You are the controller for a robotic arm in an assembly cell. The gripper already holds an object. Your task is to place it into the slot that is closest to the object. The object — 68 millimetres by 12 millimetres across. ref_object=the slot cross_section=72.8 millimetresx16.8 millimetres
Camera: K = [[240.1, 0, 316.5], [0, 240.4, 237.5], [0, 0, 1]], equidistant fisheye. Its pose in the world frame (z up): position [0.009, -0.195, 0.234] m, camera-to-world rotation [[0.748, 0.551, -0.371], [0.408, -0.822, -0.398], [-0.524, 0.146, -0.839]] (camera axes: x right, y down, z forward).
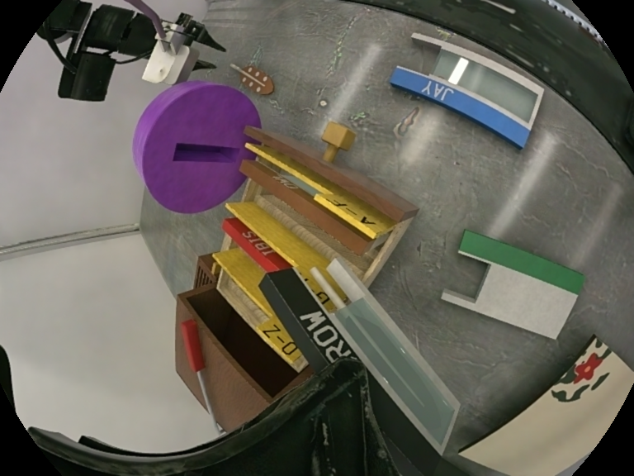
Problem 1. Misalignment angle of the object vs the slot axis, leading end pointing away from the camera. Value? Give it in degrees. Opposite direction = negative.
3
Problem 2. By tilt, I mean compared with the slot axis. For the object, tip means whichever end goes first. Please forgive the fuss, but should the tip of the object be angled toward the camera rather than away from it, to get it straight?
Yes
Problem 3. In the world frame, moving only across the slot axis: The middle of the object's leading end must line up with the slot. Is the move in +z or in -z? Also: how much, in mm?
8 mm -z
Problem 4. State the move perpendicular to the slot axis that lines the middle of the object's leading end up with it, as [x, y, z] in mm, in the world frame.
[0.0, 22.5, -8.1]
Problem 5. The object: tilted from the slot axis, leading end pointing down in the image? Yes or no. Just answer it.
no
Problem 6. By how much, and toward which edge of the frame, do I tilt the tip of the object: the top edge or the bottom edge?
13° toward the bottom edge
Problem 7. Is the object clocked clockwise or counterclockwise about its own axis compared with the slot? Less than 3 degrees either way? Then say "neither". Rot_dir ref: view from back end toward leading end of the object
neither
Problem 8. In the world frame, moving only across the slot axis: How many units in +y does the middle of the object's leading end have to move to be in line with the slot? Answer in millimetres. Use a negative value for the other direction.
22
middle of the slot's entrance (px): [208, 153]
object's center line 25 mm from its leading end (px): [328, 301]
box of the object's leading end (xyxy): [257, 256, 340, 285]
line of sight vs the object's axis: 69 degrees
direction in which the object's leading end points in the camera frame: [-0.57, -0.70, 0.42]
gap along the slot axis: 144 mm
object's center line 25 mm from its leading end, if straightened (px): [335, 294]
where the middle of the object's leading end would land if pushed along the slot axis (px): [195, 175]
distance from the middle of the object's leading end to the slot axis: 24 mm
